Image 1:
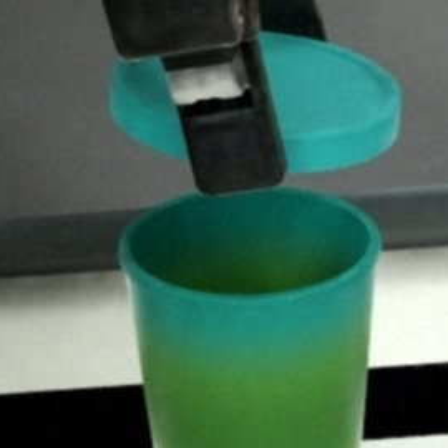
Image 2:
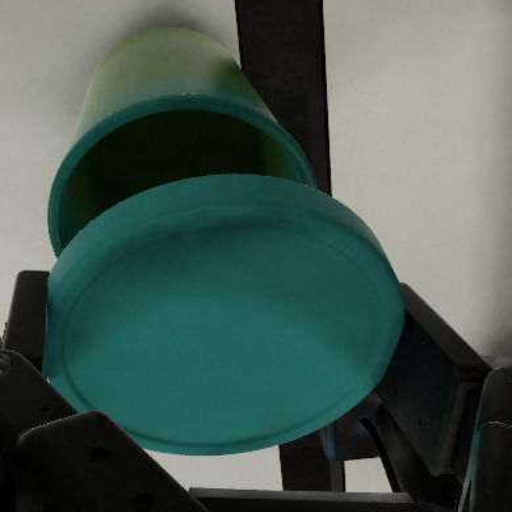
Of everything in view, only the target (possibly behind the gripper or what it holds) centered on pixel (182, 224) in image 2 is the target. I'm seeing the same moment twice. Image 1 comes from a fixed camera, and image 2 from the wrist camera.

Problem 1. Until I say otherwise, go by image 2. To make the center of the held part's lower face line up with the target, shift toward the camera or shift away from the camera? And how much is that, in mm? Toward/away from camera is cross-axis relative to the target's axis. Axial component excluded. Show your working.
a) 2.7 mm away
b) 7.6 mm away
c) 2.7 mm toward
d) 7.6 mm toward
Image 2: leading end at [213, 314], target at [182, 224]
Image 1: leading end at [254, 116], target at [250, 239]
Let g be the gap along the axis, d the offset away from image 2's camera, and s the offset to the right in image 2
s ≈ 3.9 mm
In image 2 it looks 19.5 mm out along the axis: 0.54 g + 0.84 d - 0.02 s = 19.5
In image 1 it looks 30.7 mm out along the axis: 0.9 g + 0.03 d + 0.44 s = 30.7
Solving: g = 32.1 mm, d = 2.7 mm
Answer: c

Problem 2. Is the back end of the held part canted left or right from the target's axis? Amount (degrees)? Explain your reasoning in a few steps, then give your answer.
Leading end at [213, 314]
10 mm back along its center line: [220, 350]
If it were straight, that would be at [219, 346]
The difference has a component of 1.0 px right
At about 5.09 px/mm, that's 1.0 / 5.09 = 0.2 mm
Its back end leans asin(0.2 / 10) = 1° that way, so its leading end points left
Answer: Right, 1 degree

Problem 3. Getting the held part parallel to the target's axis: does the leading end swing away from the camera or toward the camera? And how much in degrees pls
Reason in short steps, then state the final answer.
Leading end at [213, 314]
10 mm back along its center line: [220, 350]
If it were straight, that would be at [219, 346]
The difference has a component of 4.2 px away from the camera
At about 3.81 px/mm, that's 4.2 / 3.81 = 1.1 mm
Its back end leans asin(1.1 / 10) = 6° that way, so its leading end points toward the camera
Answer: Away, 6 degrees
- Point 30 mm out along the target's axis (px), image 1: [245, 131]
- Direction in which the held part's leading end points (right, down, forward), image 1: [-0.11, 0.90, 0.42]
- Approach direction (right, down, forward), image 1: [-0.01, 0.89, 0.46]
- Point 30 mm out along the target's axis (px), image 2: [192, 300]
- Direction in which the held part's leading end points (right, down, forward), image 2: [0.00, -0.60, 0.80]
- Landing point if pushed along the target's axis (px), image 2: [199, 230]
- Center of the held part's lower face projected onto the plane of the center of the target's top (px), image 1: [258, 231]

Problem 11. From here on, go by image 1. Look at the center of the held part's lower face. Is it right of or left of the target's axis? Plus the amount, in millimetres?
Right, 2.3 mm
